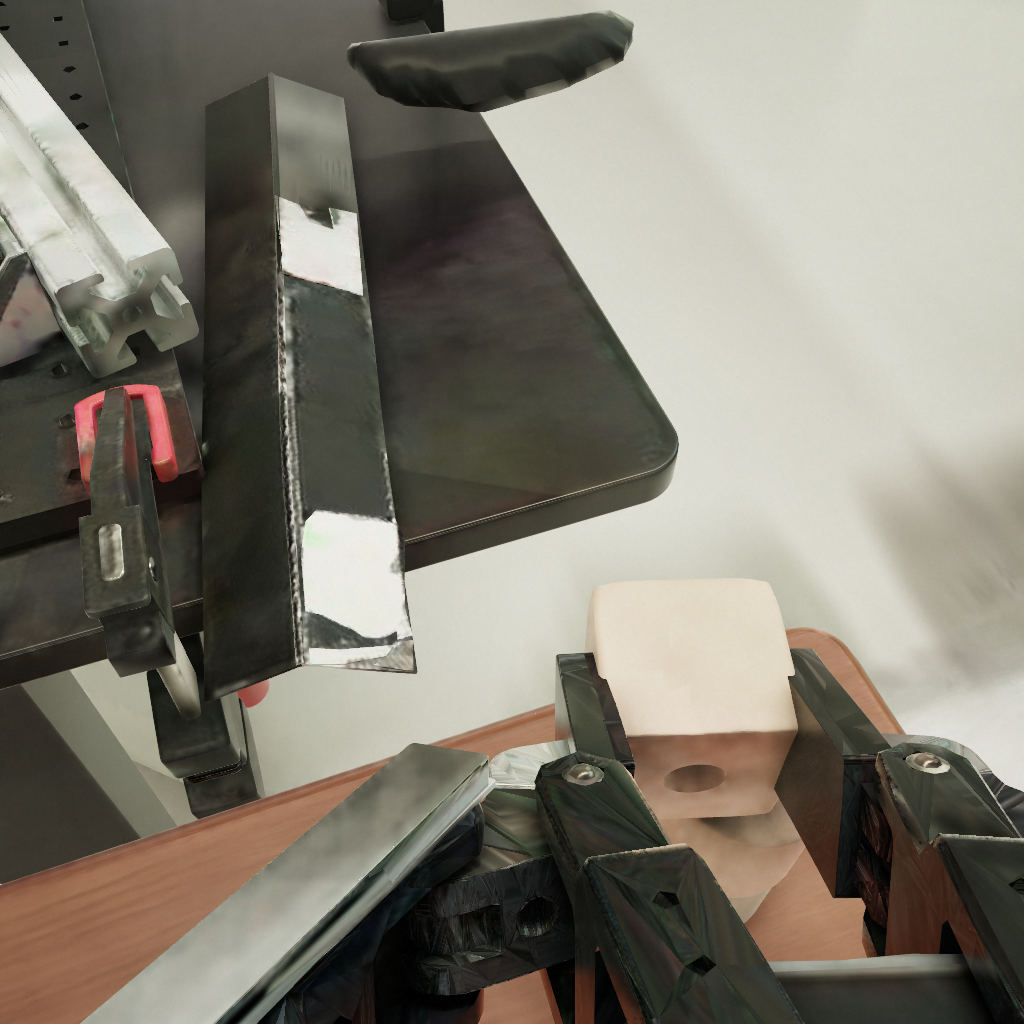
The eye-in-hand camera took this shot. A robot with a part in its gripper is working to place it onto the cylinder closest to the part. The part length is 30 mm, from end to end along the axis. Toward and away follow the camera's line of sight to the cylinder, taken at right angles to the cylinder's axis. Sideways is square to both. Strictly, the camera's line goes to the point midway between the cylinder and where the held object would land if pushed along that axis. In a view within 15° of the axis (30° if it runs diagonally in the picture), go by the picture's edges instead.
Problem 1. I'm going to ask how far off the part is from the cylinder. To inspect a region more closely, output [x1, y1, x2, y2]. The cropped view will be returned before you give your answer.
[300, 424, 900, 1024]
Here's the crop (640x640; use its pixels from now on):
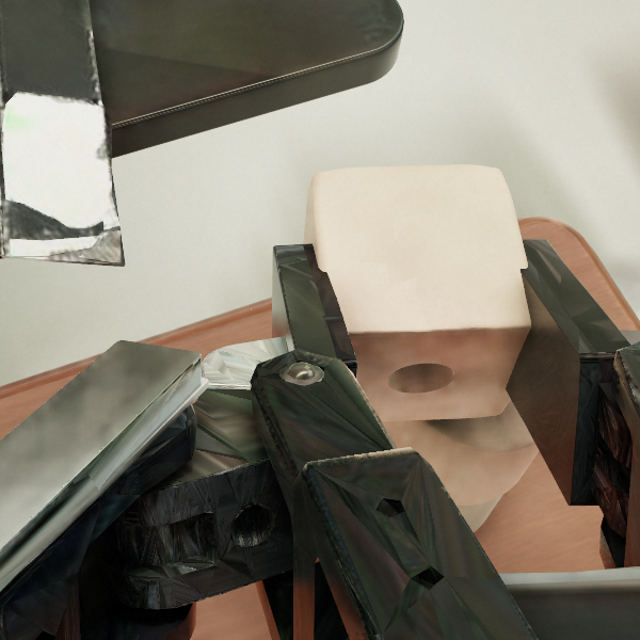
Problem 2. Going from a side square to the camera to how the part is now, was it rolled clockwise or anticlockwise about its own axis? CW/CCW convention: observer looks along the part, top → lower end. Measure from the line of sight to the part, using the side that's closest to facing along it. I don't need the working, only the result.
anticlockwise
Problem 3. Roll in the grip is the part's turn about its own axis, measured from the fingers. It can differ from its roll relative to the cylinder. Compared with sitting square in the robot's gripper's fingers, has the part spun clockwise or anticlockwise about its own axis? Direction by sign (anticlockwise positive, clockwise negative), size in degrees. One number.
0
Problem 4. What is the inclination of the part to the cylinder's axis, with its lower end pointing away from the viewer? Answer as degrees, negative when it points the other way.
-2
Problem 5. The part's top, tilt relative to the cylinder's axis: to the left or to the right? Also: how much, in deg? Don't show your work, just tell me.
1° left
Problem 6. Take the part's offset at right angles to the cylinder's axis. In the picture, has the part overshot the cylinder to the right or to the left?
It has overshot to the left.
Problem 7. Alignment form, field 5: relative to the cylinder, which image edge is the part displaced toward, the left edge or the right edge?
Left edge
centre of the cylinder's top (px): (483, 363)
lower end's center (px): (396, 340)
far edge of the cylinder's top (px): (507, 290)
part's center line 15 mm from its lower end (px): (408, 295)
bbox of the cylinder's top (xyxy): [394, 284, 572, 451]
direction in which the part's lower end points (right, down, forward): [0.00, 0.64, 0.76]
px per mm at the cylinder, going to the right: 6.4
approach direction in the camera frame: [0.00, 0.61, 0.79]
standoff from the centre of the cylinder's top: 2 mm
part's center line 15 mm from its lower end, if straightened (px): (408, 298)
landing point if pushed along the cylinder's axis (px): (395, 346)
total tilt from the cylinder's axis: 2°
